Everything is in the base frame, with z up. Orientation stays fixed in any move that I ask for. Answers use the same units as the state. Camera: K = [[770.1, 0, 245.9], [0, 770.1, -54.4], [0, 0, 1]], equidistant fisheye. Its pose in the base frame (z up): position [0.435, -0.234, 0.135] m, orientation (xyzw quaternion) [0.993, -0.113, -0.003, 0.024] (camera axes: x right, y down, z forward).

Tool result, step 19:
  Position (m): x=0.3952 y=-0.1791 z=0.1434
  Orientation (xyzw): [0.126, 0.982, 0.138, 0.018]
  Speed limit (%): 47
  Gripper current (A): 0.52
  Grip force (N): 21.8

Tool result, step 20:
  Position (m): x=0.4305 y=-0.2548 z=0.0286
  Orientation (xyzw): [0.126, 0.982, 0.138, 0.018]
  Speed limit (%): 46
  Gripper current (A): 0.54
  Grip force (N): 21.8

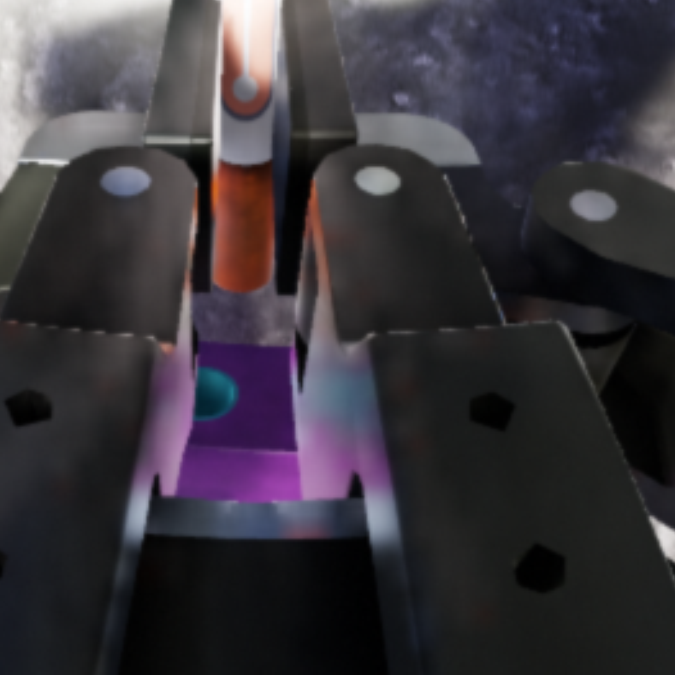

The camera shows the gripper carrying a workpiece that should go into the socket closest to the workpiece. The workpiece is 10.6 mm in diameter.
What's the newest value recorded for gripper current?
0.54 A

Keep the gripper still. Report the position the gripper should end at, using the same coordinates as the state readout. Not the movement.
x=0.4305 y=-0.2548 z=0.0286

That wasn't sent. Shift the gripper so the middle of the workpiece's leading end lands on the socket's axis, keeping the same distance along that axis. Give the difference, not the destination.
x=-0.0068 y=0.0008 z=0.0039

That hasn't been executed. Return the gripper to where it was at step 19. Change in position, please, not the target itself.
x=-0.0353 y=0.0757 z=0.1148
